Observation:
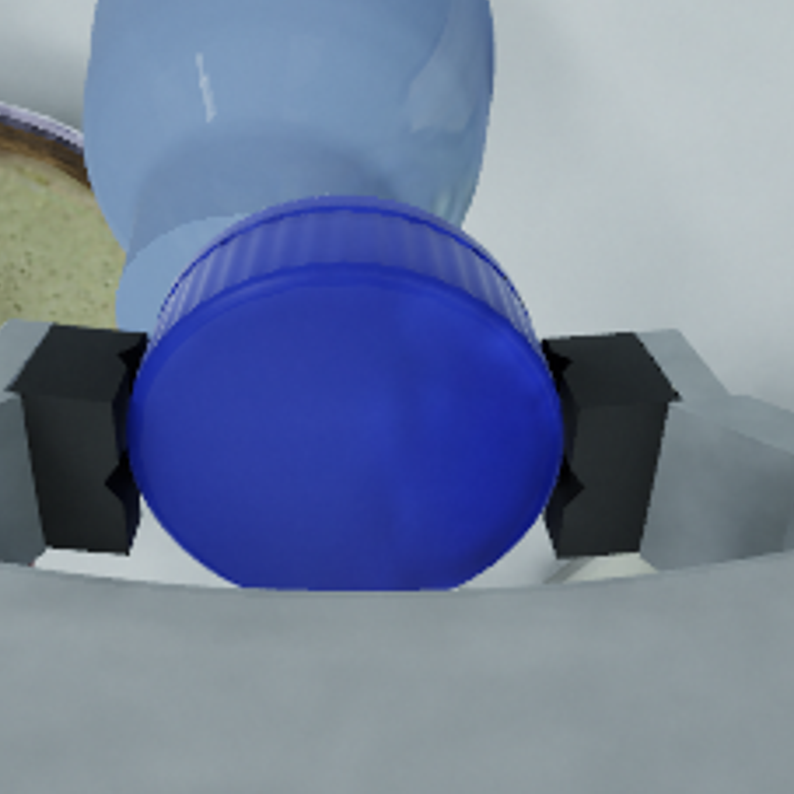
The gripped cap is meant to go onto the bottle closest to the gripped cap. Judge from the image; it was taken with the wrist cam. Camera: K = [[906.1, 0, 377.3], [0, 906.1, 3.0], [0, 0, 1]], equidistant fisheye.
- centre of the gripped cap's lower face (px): (344, 370)
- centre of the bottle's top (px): (266, 334)
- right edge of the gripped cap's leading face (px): (531, 373)
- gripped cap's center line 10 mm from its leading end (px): (343, 419)
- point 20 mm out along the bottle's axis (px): (255, 471)
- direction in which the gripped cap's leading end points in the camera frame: [-0.03, -0.10, 0.99]
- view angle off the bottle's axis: 44°
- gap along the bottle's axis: 7.4 mm
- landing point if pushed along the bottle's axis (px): (343, 324)
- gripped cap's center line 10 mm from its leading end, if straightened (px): (345, 441)
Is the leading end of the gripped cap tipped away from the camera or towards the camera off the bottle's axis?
away
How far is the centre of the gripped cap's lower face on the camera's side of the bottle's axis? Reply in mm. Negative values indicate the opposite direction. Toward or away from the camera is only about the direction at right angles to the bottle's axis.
+2.1
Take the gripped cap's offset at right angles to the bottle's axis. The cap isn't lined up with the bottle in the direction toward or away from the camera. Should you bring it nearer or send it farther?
Farther
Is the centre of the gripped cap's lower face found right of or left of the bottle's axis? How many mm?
8.6 mm right
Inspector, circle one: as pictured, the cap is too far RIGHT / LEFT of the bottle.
Right
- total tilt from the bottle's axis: 17°
